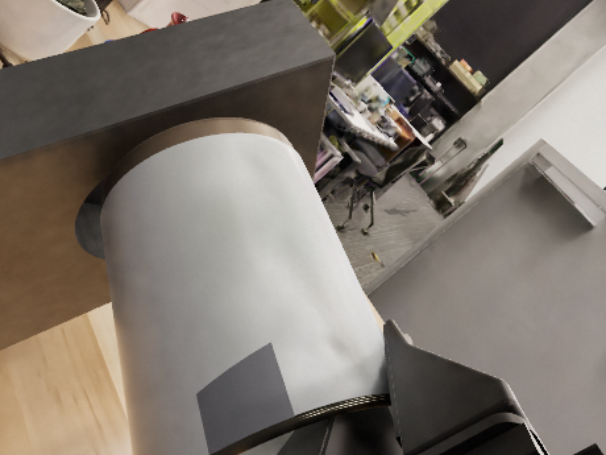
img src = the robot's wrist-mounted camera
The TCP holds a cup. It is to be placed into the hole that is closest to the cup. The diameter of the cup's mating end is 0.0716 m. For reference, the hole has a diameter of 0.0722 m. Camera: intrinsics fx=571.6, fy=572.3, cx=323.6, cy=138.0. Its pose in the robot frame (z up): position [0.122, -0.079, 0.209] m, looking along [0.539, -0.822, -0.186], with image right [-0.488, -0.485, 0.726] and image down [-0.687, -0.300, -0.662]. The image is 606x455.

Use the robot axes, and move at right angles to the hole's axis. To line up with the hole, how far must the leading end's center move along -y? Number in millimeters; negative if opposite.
9
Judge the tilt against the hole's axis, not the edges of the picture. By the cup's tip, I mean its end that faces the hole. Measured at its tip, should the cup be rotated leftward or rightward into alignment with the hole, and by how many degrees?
Leftward, 9°
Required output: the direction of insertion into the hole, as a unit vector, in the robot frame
[1.00, 0.04, 0.00]
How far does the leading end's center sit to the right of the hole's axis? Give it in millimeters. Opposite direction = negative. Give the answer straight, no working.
13
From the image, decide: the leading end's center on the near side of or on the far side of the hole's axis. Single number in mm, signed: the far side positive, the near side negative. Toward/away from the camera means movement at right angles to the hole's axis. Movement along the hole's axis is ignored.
-17
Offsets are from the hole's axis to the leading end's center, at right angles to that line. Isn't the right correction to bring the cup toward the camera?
No
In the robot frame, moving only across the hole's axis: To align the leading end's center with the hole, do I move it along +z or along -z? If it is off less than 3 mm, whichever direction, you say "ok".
-z
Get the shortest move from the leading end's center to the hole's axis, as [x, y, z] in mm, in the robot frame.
[0.3, -8.8, -19.6]
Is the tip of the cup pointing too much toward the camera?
No
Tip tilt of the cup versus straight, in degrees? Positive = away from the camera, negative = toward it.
+4°
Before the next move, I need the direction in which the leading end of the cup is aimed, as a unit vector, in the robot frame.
[0.99, -0.10, 0.10]
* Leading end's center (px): (202, 181)
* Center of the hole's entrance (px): (173, 202)
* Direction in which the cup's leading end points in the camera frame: [-0.36, -0.72, 0.60]
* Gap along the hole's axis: 9 mm
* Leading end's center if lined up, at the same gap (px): (182, 220)
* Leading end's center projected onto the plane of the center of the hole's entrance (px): (192, 163)
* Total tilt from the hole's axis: 10°
